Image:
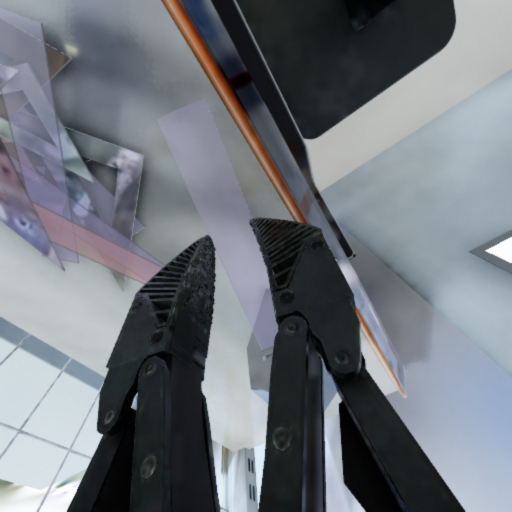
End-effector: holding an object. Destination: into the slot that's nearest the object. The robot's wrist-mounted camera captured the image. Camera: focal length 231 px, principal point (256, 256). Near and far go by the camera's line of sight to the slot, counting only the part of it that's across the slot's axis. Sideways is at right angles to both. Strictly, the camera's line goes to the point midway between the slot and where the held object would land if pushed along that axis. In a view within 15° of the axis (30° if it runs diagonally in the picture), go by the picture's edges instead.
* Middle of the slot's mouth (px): (282, 348)
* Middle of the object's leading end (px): (280, 344)
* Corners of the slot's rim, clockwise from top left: (265, 355), (298, 337), (299, 341), (266, 359)
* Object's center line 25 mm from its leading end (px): (268, 316)
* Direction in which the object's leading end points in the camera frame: [0.36, 0.88, 0.31]
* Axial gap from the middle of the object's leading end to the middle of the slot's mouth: 7.4 mm
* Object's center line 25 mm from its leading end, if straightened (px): (262, 323)
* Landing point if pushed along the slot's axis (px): (285, 349)
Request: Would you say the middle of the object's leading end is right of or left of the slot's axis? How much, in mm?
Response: 1.1 mm right
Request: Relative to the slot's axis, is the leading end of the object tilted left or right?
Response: Left
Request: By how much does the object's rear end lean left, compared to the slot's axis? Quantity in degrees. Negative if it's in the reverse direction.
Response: -15
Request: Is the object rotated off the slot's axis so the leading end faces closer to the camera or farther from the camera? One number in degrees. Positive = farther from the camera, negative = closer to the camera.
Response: -5
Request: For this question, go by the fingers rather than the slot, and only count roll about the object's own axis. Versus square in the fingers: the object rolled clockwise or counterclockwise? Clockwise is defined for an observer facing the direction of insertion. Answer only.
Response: Counterclockwise
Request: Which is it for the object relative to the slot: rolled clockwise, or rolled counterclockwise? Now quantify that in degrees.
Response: 1° counterclockwise
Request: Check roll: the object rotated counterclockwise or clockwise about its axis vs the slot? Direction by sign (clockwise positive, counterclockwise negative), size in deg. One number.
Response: -1
